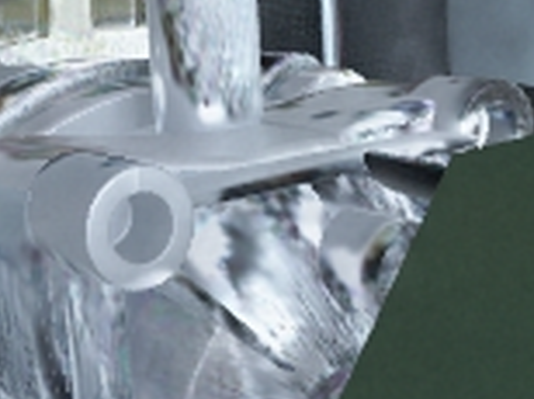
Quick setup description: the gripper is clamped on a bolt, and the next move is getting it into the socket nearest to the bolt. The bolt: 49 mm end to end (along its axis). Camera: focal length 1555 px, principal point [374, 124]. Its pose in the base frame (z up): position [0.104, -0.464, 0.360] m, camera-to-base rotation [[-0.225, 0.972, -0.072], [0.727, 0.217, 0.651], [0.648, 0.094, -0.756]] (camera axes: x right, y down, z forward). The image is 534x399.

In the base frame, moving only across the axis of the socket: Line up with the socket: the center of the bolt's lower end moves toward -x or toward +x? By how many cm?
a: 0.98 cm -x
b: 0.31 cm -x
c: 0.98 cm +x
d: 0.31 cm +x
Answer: c

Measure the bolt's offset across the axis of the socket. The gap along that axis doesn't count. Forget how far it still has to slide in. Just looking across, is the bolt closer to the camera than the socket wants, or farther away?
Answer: farther away

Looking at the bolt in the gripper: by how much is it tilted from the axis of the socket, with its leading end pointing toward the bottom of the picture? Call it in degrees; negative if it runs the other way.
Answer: -2
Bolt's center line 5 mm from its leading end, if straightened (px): [418, 177]
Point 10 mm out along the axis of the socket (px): [205, 244]
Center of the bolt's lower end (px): [381, 170]
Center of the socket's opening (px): [143, 228]
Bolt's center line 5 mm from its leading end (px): [412, 178]

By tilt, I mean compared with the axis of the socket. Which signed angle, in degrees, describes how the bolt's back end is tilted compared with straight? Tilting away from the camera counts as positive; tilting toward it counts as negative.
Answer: -7°

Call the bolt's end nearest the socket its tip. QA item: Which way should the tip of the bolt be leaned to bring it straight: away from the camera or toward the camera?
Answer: The tip should be leaned 7° toward the camera.

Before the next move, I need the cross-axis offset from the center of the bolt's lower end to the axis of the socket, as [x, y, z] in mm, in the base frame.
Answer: [9.8, -13.1, 0.0]
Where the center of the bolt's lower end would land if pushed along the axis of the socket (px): [279, 152]
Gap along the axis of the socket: 1.51 cm

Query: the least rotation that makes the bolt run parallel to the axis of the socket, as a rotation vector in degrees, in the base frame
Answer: [-7, -3, 0]

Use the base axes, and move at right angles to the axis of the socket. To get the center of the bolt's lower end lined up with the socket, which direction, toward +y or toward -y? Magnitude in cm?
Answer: -y, 1.31 cm
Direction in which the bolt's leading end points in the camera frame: [-0.55, -0.11, 0.83]
